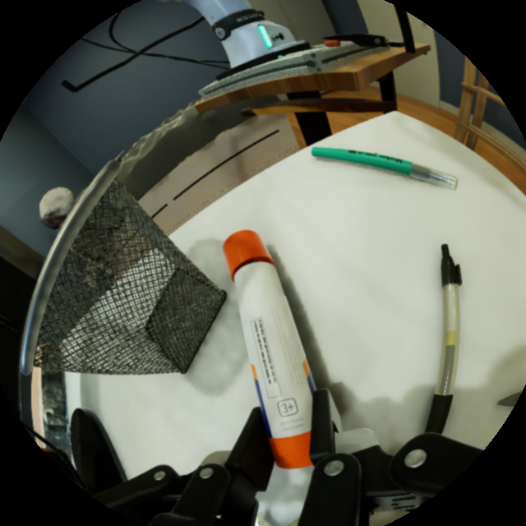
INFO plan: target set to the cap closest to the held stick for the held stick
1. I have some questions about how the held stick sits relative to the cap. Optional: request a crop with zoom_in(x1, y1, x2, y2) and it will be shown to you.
zoom_in(130, 200, 380, 450)
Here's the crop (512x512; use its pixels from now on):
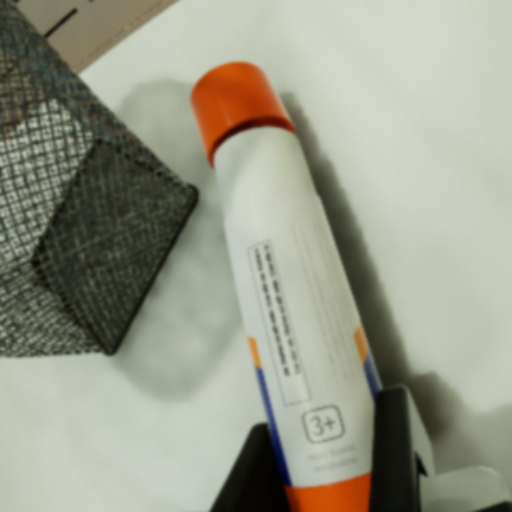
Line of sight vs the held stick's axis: 56°
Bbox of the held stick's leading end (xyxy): [213, 126, 299, 179]
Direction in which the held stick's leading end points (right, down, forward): [-0.23, -0.76, 0.61]
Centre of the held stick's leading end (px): (257, 155)
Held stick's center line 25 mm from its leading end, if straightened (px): (290, 231)
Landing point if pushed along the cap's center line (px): (251, 142)
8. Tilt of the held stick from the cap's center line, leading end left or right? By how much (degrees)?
Right, 7°
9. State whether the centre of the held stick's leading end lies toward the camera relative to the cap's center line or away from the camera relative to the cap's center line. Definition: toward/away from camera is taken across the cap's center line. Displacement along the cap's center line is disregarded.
Toward
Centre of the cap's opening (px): (253, 148)
